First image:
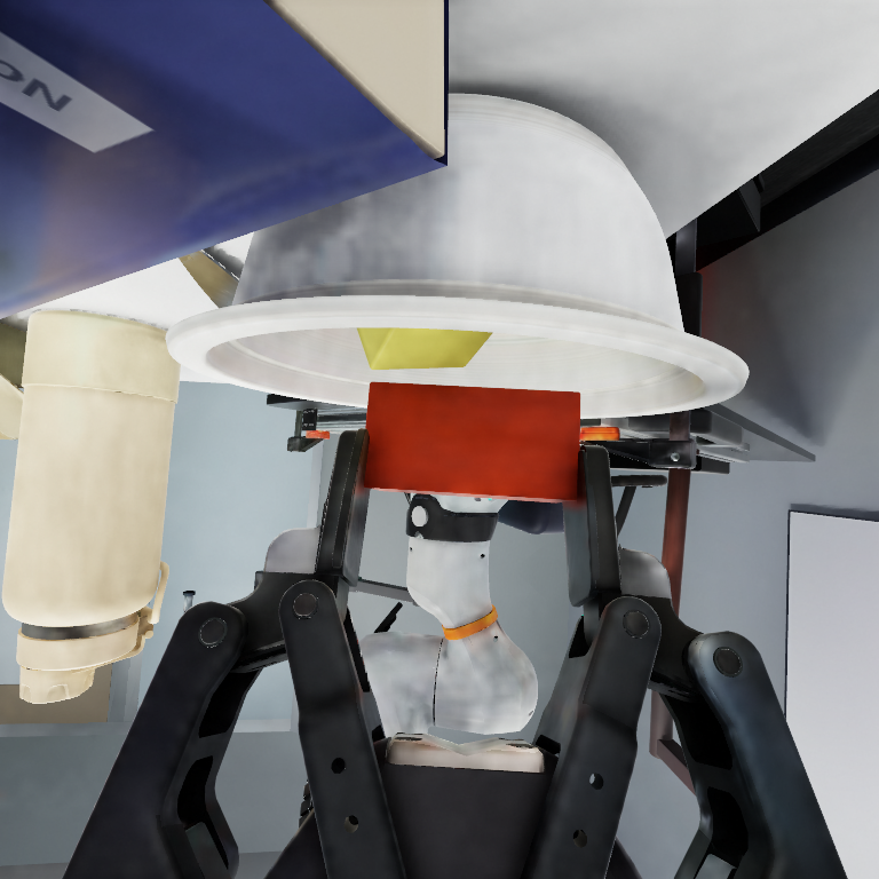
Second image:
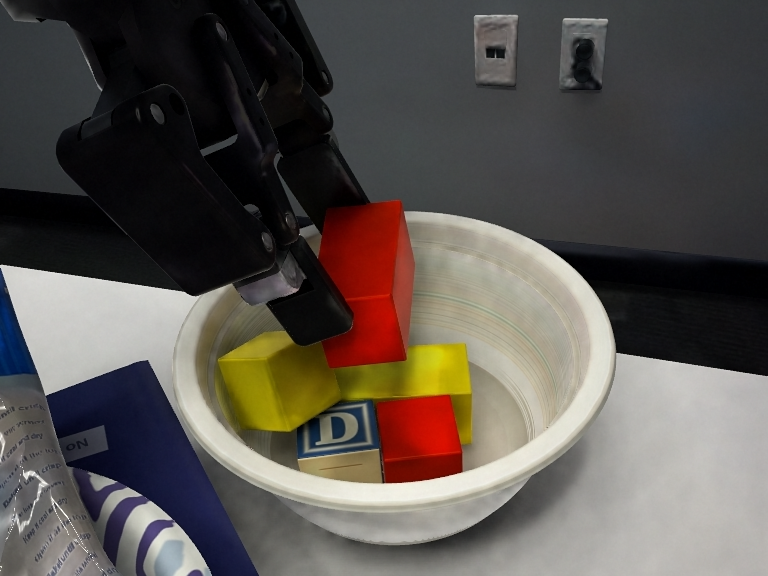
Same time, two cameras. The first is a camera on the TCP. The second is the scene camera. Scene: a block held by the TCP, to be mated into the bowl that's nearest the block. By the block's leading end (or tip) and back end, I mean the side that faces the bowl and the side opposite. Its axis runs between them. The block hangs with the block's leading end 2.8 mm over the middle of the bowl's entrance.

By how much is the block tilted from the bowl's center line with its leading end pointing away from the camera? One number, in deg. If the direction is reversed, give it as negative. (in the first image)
5

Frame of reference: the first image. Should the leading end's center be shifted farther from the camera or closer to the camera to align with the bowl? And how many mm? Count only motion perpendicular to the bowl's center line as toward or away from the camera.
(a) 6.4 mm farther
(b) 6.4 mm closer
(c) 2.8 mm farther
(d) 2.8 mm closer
a

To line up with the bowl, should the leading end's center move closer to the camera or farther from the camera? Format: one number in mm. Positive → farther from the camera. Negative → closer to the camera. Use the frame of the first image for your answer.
6.4

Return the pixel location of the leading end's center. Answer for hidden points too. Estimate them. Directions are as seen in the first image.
(473, 396)

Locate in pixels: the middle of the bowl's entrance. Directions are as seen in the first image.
(451, 389)

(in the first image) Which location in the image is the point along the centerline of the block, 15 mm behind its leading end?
(470, 446)

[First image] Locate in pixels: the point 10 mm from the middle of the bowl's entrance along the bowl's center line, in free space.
(449, 421)

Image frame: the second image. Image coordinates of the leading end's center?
(375, 313)

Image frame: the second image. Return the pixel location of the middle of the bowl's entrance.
(391, 331)

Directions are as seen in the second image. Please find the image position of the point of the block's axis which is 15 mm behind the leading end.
(368, 280)

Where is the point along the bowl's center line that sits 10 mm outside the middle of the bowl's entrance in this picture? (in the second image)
(390, 309)

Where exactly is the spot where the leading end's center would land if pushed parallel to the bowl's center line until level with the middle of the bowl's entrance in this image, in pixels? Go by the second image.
(375, 318)

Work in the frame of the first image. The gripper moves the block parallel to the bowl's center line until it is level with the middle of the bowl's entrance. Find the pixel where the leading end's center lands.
(473, 387)
